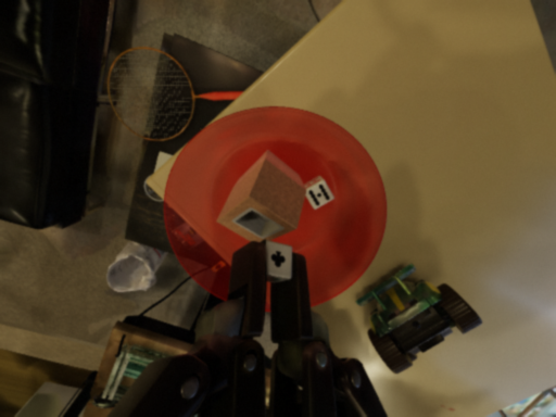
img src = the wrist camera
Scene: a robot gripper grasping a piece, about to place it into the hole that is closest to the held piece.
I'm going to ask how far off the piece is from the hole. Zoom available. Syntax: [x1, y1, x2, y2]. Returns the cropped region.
[200, 170, 350, 320]
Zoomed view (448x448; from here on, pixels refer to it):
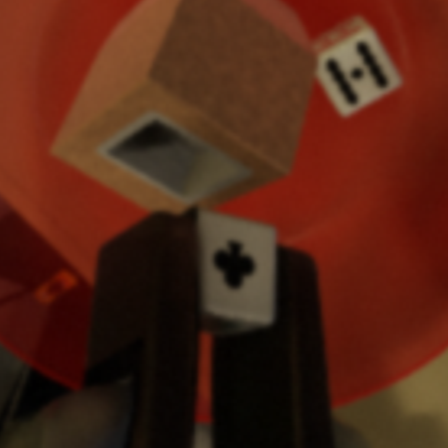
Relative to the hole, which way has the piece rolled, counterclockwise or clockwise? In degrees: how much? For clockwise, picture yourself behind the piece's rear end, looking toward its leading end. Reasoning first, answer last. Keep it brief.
Across its leading end, its midline runs from (169, 215) to (252, 235)
Matched to the hole, that would run from (172, 213) to (250, 236)
So it's rolled about 6° counterclockwise
=> 6° counterclockwise
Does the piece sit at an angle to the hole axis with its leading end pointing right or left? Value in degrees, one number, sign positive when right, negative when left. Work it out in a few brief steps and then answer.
Leading end at (212, 225)
10 mm back along its center line: (207, 285)
If it were straight, that would be at (195, 280)
The difference has a component of 13.3 px right
At about 6.3 px/mm, that's 13.3 / 6.3 = 2.1 mm
Its rear end leans asin(2.1 / 10) = 12° that way, so its leading end points left
=> -12
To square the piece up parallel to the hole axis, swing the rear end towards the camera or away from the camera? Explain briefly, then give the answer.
If it were straight, the piece would be seen about 64° from end-on
It's seen about 72° from end-on
Its rear end leans 72 - 64 = 8° away from the camera, so its leading end points towards the camera
=> towards
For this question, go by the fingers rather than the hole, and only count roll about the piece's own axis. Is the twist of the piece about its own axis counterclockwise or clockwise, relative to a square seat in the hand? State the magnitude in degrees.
6° counterclockwise
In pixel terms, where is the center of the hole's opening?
(171, 161)
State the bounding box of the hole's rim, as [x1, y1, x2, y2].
[105, 116, 241, 199]
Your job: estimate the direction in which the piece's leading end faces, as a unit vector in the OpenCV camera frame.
[0.07, -0.89, 0.45]
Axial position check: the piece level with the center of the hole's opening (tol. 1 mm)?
no
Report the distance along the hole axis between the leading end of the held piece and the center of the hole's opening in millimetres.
7.8 mm
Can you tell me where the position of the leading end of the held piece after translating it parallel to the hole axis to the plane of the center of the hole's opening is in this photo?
(224, 186)
